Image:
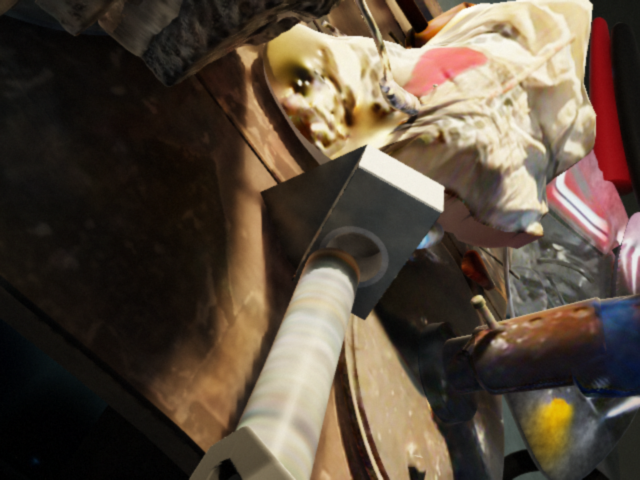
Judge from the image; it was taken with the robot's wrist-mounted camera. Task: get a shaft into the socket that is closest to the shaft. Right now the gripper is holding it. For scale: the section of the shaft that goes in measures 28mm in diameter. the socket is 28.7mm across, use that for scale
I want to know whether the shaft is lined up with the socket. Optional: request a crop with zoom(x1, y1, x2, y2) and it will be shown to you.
zoom(180, 160, 420, 400)
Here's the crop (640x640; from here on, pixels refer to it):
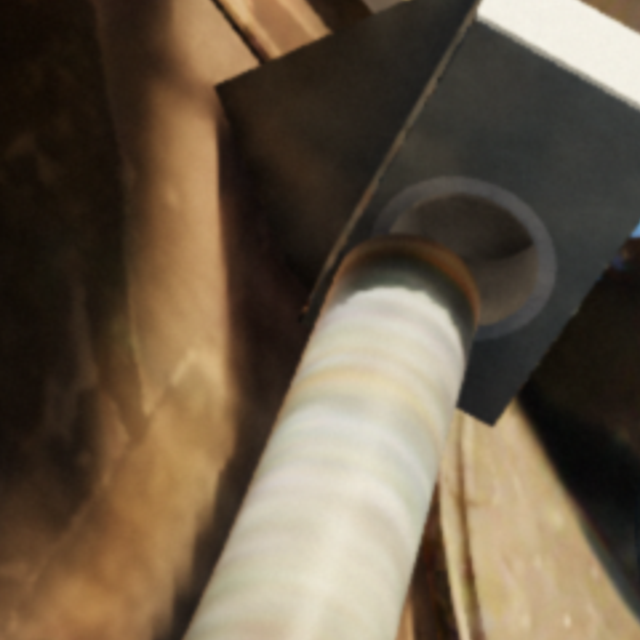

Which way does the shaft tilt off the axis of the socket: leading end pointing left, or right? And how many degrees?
left, 1°

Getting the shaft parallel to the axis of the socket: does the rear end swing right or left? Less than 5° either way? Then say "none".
none

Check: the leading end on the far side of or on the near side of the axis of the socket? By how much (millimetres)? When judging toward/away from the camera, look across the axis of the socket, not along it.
far side, 10.3 mm

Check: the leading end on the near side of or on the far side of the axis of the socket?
far side

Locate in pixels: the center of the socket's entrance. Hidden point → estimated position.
(461, 261)

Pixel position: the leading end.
(407, 295)

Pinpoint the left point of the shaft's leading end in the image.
(337, 271)

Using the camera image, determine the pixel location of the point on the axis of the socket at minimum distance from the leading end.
(460, 264)

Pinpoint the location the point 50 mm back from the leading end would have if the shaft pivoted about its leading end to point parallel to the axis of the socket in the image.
(346, 459)

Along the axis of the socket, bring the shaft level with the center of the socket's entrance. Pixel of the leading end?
(409, 291)
